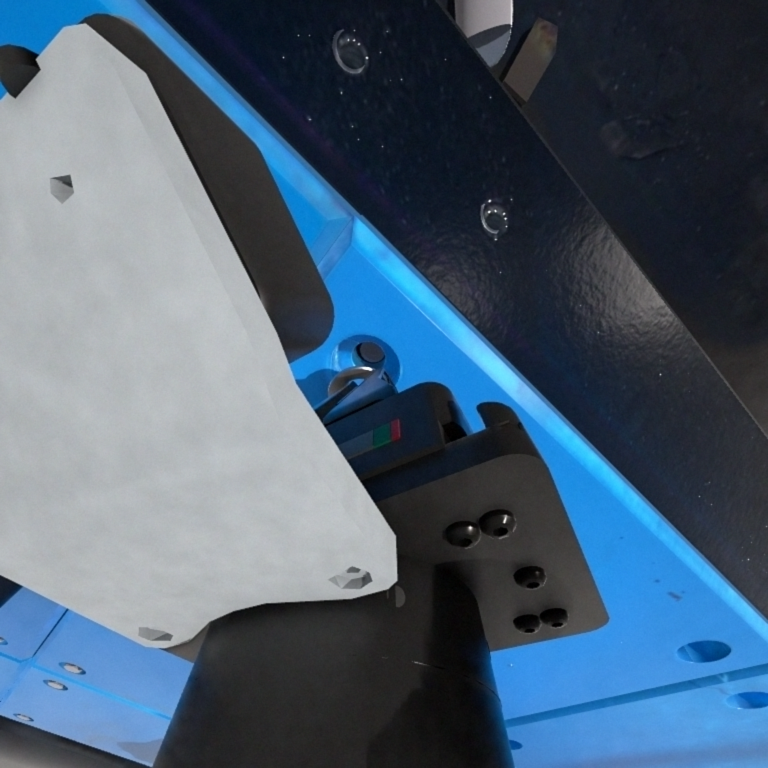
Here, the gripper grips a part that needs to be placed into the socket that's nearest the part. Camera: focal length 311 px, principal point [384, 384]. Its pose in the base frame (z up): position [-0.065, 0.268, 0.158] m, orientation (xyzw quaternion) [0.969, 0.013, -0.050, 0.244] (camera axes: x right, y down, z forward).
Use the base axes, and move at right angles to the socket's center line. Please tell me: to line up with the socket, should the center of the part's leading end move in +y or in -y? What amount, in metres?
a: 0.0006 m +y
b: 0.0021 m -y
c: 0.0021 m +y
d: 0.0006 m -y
c
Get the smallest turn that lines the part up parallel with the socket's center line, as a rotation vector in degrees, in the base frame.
[-6, -16, 0]
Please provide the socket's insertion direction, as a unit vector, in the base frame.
[0.00, 0.00, -1.00]
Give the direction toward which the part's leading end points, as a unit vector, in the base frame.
[-0.27, 0.10, -0.96]
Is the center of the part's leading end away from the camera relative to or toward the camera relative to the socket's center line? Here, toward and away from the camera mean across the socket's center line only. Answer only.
Away
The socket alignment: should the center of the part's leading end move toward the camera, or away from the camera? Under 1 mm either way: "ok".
Toward
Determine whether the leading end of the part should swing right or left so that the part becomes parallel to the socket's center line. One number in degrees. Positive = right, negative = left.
+17
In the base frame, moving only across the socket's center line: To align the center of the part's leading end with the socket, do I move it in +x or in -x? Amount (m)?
0.0002 m -x
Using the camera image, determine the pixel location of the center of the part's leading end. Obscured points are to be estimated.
[358, 390]
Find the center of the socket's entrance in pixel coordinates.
[364, 368]
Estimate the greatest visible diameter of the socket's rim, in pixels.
71
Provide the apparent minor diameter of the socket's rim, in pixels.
63
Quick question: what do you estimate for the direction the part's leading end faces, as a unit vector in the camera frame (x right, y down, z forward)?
[-0.17, -0.55, 0.81]
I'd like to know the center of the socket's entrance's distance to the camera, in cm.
17.6 cm
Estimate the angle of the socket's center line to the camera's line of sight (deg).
27
